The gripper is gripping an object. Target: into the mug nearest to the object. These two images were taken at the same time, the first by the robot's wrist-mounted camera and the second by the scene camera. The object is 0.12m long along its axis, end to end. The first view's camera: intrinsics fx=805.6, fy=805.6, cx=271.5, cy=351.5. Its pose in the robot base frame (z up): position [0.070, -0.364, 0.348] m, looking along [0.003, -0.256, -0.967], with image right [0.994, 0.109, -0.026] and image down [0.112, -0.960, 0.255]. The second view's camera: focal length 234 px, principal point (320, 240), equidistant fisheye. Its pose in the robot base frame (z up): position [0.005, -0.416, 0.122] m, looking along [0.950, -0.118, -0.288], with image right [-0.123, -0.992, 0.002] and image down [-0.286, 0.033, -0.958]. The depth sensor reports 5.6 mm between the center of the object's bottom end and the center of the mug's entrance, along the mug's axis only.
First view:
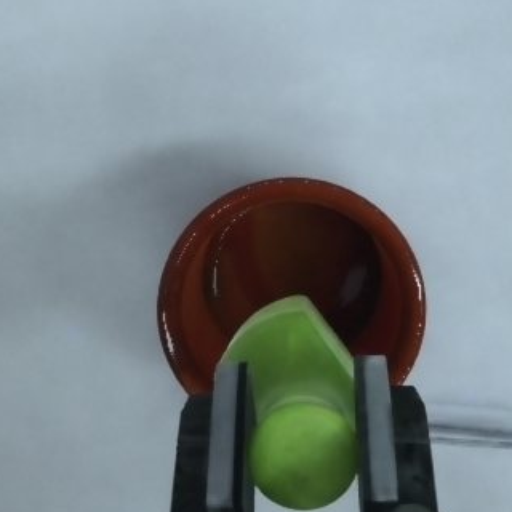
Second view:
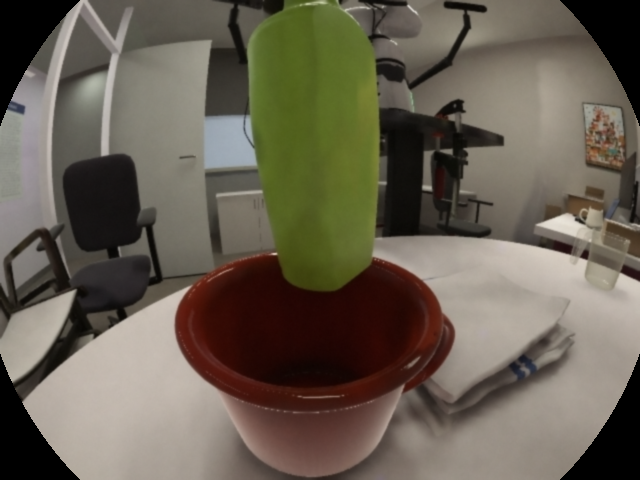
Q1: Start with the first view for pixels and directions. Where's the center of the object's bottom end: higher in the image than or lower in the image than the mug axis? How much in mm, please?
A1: Lower, 8.5 mm

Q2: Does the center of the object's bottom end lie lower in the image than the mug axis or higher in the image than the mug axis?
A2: Lower

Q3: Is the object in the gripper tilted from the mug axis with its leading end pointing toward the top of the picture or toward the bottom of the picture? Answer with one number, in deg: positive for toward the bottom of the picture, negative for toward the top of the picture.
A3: 4

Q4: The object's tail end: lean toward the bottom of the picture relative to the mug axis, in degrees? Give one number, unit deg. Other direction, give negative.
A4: -4
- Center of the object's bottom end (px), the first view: (301, 344)
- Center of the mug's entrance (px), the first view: (290, 316)
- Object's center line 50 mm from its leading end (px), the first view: (301, 376)
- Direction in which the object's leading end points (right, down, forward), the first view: [0.04, -0.18, 0.98]
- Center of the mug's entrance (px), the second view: (307, 290)
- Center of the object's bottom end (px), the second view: (329, 269)
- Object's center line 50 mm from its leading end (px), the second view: (319, 122)
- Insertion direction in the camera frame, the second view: [0.00, 0.96, 0.29]
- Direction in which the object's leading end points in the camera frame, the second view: [0.07, 0.95, 0.31]
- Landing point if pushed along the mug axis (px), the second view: (328, 283)
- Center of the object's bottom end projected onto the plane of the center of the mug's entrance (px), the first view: (301, 340)
